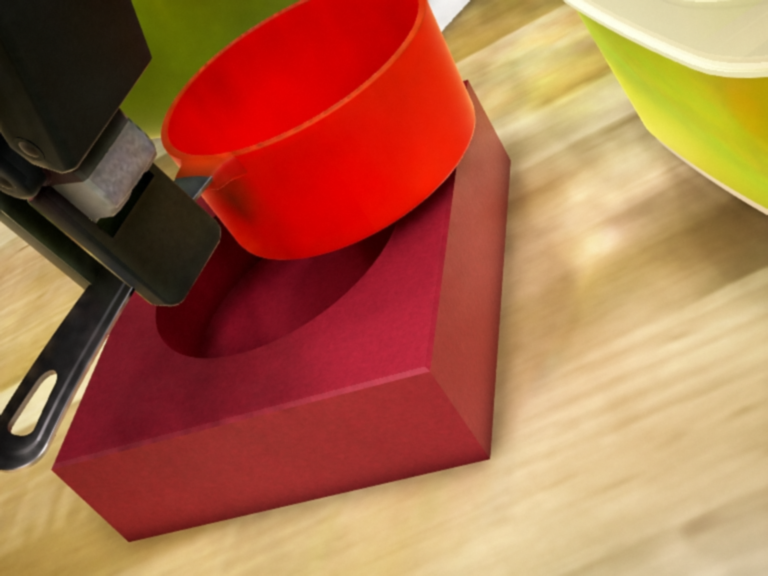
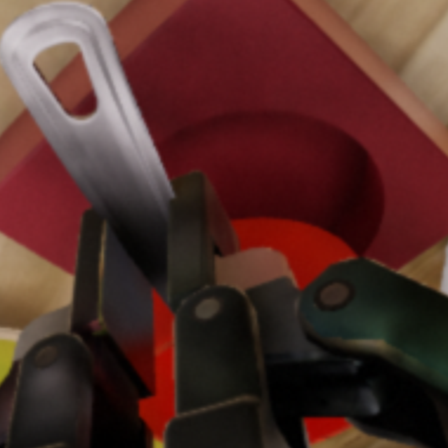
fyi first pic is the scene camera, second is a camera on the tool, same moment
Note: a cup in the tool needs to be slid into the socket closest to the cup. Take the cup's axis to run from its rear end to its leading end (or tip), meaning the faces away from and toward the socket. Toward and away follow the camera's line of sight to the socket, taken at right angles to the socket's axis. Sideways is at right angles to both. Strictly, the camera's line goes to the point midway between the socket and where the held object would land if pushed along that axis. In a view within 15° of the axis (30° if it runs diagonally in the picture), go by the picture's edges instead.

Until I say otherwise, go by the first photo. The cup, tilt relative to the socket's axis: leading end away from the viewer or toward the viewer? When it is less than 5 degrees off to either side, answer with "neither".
neither

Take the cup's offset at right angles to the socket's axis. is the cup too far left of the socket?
no

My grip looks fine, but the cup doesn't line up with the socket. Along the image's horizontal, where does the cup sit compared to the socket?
To the right of it.

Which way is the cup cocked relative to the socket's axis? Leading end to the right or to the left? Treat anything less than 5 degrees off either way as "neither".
neither

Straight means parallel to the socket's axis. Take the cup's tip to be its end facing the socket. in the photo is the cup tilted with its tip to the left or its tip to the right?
left

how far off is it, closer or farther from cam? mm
farther, 6.5 mm

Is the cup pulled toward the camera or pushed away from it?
pushed

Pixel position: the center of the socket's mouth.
(275, 249)

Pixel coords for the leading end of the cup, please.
(353, 170)

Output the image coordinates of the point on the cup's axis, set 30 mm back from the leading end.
(297, 76)

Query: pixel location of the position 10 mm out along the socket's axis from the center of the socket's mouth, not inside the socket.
(254, 221)

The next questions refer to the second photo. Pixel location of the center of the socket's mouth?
(252, 221)

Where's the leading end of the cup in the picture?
(247, 298)

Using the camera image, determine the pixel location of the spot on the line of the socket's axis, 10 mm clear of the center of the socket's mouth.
(257, 248)

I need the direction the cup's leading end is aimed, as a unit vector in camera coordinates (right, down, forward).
[-0.15, -0.60, 0.78]

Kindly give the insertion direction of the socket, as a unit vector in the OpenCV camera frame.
[-0.15, -0.57, 0.81]

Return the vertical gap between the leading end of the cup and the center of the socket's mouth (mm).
2.5 mm

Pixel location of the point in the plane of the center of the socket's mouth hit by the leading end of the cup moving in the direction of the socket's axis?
(246, 292)

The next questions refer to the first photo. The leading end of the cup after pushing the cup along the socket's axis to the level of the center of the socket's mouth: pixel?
(357, 177)

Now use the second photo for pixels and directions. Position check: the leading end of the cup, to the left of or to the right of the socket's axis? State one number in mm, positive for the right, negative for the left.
-4.8

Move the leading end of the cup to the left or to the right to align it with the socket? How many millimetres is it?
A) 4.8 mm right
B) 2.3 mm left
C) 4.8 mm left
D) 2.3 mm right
A
